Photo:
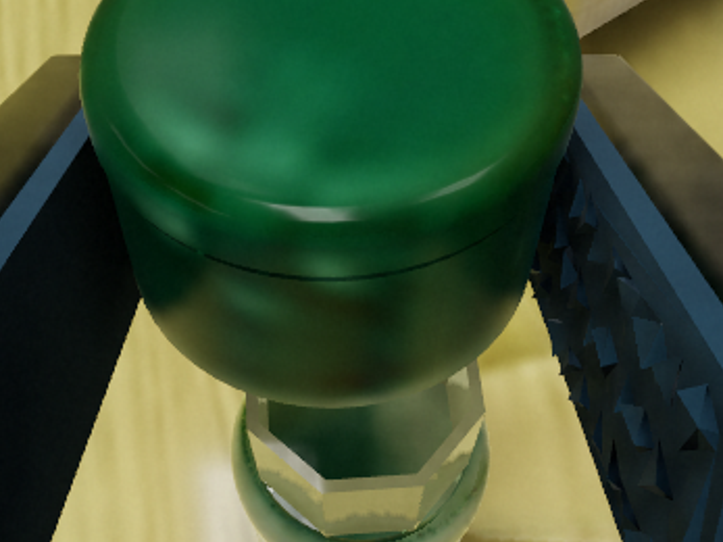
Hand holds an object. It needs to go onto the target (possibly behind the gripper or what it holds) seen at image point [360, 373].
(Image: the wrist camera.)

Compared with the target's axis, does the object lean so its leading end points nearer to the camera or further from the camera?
Nearer
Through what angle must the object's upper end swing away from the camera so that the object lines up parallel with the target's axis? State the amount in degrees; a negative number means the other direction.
-8
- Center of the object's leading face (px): x=330, y=233
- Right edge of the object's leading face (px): x=530, y=234
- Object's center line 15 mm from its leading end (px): x=329, y=111
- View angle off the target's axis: 22 degrees
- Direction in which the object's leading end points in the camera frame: [0.04, 0.61, 0.79]
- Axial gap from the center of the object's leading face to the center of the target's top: 33.1 mm
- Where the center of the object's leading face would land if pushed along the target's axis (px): x=334, y=374
